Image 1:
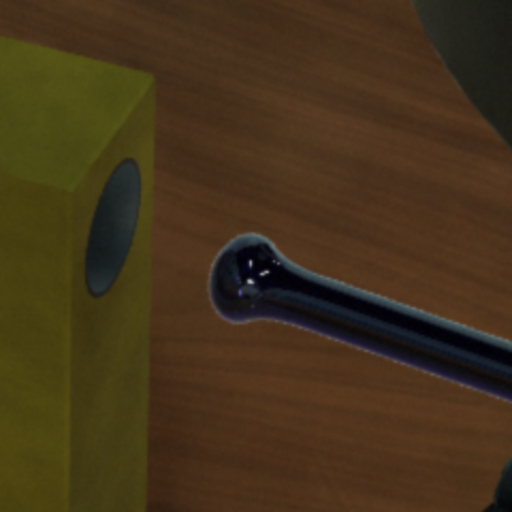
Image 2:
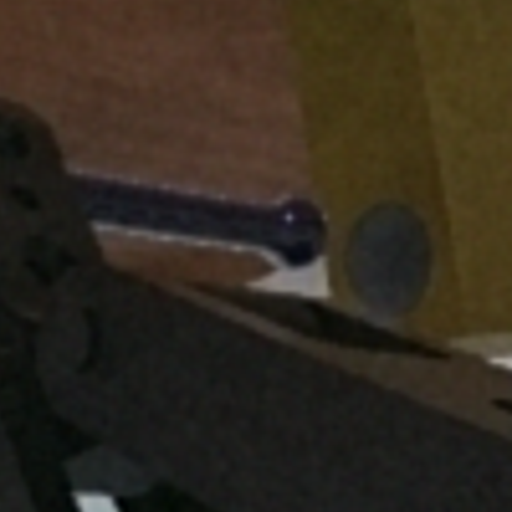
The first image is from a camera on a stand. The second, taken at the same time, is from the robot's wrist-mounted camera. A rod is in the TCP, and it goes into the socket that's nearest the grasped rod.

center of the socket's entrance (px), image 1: [113, 228]
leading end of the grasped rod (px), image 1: [213, 267]
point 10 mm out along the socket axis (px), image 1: [197, 250]
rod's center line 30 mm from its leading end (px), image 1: [466, 356]
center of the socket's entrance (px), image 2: [387, 260]
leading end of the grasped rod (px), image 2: [314, 235]
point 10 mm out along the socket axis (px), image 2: [337, 259]
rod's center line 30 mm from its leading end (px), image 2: [143, 209]
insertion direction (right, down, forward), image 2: [0.69, 0.14, 0.71]
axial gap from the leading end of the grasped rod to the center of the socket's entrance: 11.0 mm
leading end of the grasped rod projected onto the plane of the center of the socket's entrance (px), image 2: [369, 237]
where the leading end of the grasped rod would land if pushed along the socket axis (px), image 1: [121, 243]
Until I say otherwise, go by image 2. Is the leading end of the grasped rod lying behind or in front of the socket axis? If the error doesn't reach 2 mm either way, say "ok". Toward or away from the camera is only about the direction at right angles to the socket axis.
behind
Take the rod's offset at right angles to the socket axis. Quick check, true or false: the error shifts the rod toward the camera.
False
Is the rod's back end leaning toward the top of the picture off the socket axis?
yes
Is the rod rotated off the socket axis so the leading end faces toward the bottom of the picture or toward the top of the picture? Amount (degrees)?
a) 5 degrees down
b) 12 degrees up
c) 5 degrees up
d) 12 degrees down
a
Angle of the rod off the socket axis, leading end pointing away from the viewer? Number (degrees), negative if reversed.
1
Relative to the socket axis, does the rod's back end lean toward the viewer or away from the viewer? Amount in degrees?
toward, 1 degree
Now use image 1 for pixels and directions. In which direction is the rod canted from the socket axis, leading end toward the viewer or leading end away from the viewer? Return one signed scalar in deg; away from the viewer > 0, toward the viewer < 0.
-1
